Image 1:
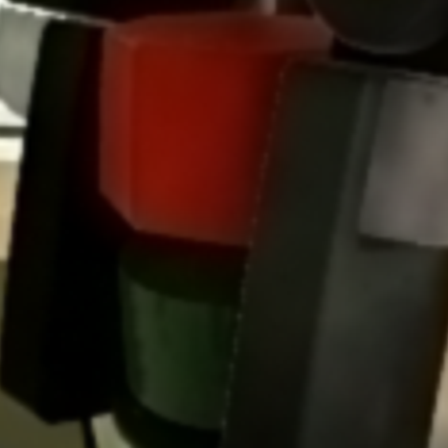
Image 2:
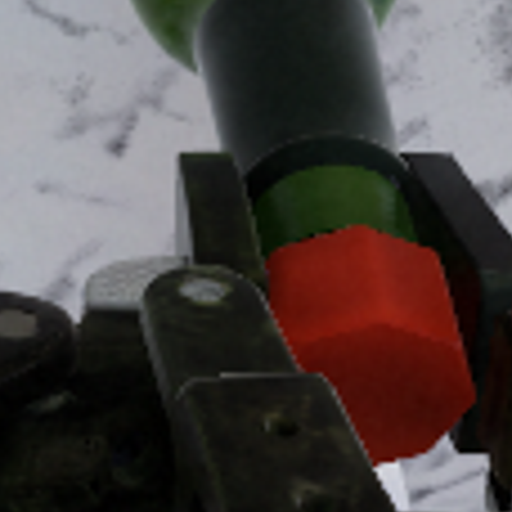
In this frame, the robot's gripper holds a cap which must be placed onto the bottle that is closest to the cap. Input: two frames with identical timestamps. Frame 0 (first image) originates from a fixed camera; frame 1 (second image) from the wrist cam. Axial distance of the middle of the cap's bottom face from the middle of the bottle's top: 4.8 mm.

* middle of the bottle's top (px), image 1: [233, 253]
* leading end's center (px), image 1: [242, 193]
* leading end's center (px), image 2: [343, 308]
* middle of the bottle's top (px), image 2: [340, 293]
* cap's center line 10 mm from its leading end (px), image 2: [358, 372]
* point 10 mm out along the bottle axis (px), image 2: [354, 354]
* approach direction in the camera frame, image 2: [-0.01, -0.63, 0.78]
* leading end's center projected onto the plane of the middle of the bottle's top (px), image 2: [336, 280]
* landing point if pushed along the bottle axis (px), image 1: [242, 244]
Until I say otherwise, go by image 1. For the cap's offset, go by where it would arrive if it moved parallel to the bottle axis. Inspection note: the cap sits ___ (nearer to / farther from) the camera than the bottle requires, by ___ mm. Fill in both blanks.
Farther from, 2.0 mm
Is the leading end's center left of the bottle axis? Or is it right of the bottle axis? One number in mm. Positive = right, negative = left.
0.9
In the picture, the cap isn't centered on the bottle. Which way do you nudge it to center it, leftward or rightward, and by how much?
Leftward, 0.9 mm
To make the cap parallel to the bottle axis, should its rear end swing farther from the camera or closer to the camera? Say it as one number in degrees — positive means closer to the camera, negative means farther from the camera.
0.4
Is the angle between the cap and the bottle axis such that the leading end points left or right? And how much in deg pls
0.3 deg left
